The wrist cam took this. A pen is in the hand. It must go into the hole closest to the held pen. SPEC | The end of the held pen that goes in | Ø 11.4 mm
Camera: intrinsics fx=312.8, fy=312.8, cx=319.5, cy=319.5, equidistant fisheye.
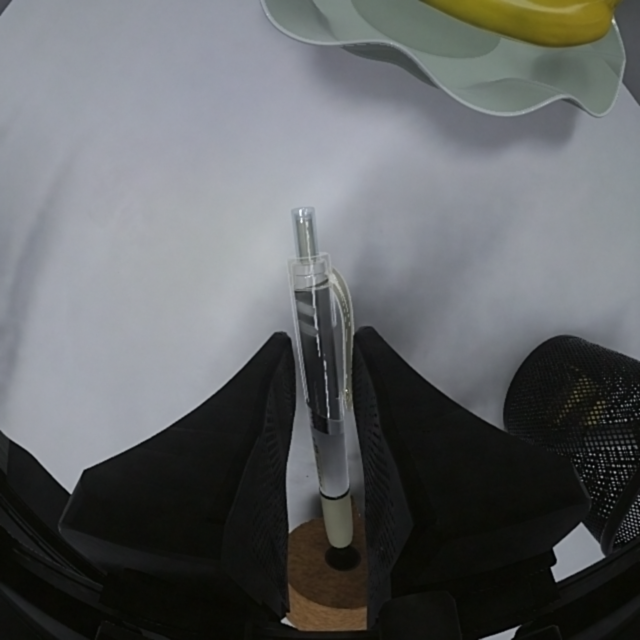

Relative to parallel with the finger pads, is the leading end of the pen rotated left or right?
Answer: right

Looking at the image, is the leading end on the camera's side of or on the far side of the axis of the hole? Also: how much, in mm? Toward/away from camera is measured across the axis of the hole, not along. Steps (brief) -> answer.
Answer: Leading end at [342, 552], hole at [343, 557]
Gap along the axis ≈ 1.1 mm
Pushed straight in, it lands at [341, 553]
Its miss has a component of 3.9 px away from the camera
Scale that way ≈ 1.49 px/mm
Offset = 3.9 / 1.49 = 2.6 mm
=> 2.6 mm to the far side

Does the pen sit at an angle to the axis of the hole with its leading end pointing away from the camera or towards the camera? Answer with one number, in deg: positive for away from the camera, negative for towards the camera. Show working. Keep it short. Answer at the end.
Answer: If it were straight, the pen would be seen about 38° from end-on
It's seen about 28° from end-on
Its rear end leans 38 - 28 = 10° towards the camera, so its leading end points away from the camera
=> +10

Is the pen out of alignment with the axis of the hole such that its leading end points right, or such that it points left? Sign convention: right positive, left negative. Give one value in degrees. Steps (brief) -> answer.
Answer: Leading end at [342, 552]
50 mm back along its center line: [335, 494]
If it were straight, that would be at [356, 480]
The difference has a component of 17.9 px left
At about 2.53 px/mm, that's 17.9 / 2.53 = 7.1 mm
Its rear end leans asin(7.1 / 50) = 8° that way, so its leading end points right
=> +8

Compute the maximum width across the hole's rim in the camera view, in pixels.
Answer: 32

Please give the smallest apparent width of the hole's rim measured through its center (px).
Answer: 23

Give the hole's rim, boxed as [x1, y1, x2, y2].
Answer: [327, 546, 358, 569]

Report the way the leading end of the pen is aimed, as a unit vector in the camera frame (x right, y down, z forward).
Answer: [0.10, 0.94, 0.34]

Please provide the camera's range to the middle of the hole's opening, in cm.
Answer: 16.8 cm

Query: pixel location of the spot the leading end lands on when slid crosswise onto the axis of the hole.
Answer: [343, 556]

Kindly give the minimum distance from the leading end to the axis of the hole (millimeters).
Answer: 2.8
